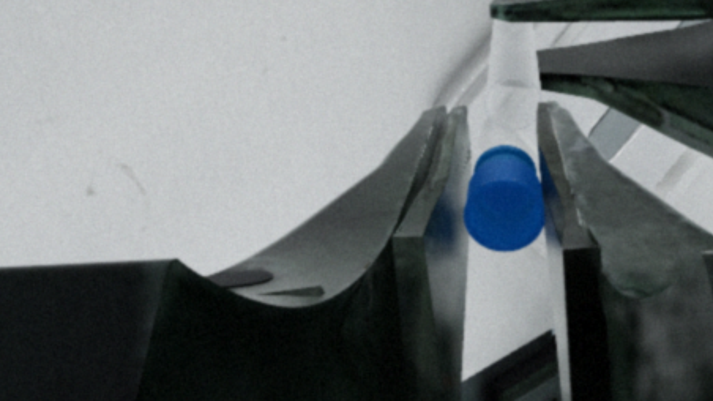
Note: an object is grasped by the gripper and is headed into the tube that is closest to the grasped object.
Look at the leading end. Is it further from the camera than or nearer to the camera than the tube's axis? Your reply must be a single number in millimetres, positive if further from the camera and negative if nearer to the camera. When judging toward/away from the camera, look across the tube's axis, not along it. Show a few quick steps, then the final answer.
Leading end at [505, 170], tube at [513, 104]
Gap along the axis ≈ 28.7 mm
Pushed straight in, it lands at [505, 113]
Its miss has a component of 9.0 px further from the camera
Scale that way ≈ 4.48 px/mm
Offset = 9.0 / 4.48 = 2.0 mm
So: 2.0
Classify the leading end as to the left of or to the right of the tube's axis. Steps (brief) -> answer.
Leading end at [505, 170], tube at [513, 104]
Gap along the axis ≈ 28.7 mm
Pushed straight in, it lands at [505, 113]
Its miss has a component of 7.8 px to the left
Scale that way ≈ 4.77 px/mm
Offset = 7.8 / 4.77 = 1.6 mm
So: left
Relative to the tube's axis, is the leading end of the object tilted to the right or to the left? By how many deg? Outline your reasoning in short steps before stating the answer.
Leading end at [505, 170]
10 mm back along its center line: [504, 196]
If it were straight, that would be at [504, 195]
The difference has a component of 0.0 px to the left
At about 6.08 px/mm, that's 0.0 / 6.08 = 0.0 mm
Its back end leans asin(0.0 / 10) = 0° that way
So: 0 deg
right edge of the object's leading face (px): [536, 170]
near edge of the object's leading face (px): [505, 141]
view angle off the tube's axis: 20 deg
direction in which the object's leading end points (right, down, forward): [0.01, -0.39, 0.92]
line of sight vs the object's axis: 26 deg
